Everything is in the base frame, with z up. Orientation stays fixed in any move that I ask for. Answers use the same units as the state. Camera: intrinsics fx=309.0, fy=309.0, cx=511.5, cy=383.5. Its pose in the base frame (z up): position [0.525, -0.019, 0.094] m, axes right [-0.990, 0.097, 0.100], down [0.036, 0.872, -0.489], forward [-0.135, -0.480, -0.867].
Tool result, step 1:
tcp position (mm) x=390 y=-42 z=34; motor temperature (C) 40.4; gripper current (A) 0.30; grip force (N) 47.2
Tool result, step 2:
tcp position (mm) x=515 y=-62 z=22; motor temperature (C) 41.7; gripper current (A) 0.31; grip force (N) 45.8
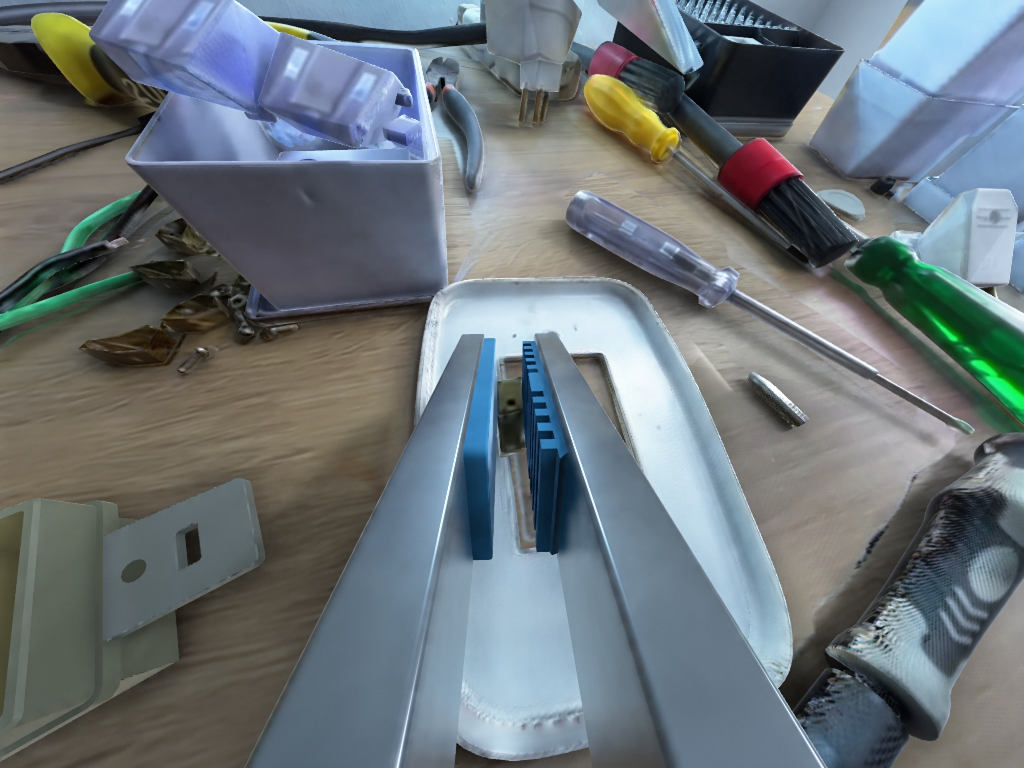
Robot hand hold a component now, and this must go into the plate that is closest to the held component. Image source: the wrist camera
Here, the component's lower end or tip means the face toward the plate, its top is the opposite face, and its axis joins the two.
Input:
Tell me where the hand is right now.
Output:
x=515 y=-62 z=22
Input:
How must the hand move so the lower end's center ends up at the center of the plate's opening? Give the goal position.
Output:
x=495 y=-60 z=20
